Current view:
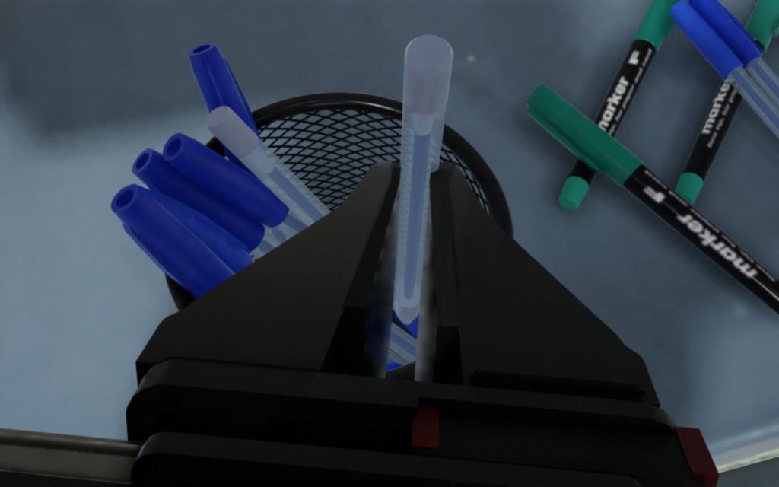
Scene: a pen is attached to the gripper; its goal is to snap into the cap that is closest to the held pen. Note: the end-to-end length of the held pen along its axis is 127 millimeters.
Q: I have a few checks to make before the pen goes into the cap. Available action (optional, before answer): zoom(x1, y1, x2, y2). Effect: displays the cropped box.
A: zoom(340, 270, 490, 420)
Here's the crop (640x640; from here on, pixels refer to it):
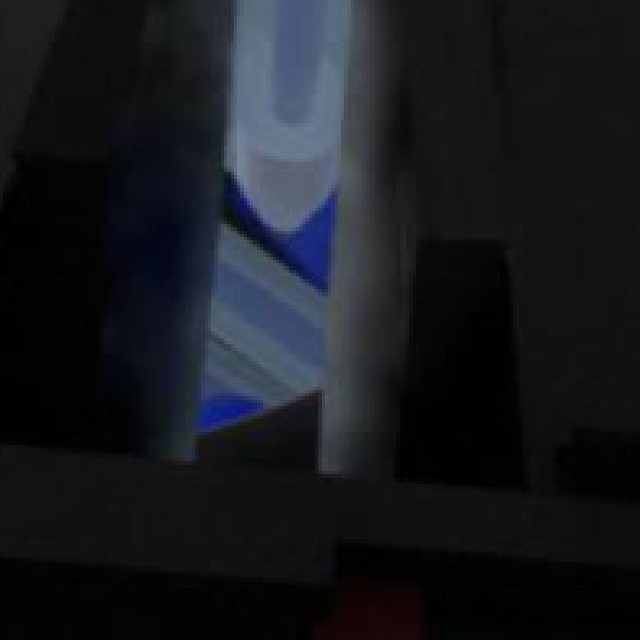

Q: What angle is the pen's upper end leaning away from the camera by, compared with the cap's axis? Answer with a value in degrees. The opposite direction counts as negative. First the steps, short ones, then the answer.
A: If it were straight, the pen would be seen about 24° from end-on
It's seen about 19° from end-on
Its upper end leans 24 - 19 = 5° towards the camera, so its lower end points away from the camera
=> -5

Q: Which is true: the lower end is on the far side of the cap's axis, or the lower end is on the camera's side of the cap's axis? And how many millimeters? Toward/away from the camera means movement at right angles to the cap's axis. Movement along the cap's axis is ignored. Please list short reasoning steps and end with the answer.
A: Lower end at (281, 239), cap at (230, 454)
Gap along the axis ≈ 21.5 mm
Pushed straight in, it lands at (263, 361)
Its miss has a component of 97.1 px away from the camera
Scale that way ≈ 13.07 px/mm
Offset = 97.1 / 13.07 = 7.4 mm
=> Far side, 7.4 mm
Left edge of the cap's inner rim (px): (177, 446)
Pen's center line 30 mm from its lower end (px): (295, 72)
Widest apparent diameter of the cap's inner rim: 106 px
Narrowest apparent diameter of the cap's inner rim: 99 px
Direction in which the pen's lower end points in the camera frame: [-0.01, 0.42, 0.91]
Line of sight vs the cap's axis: 21°
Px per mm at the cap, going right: 14.0
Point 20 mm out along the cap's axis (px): (245, 346)
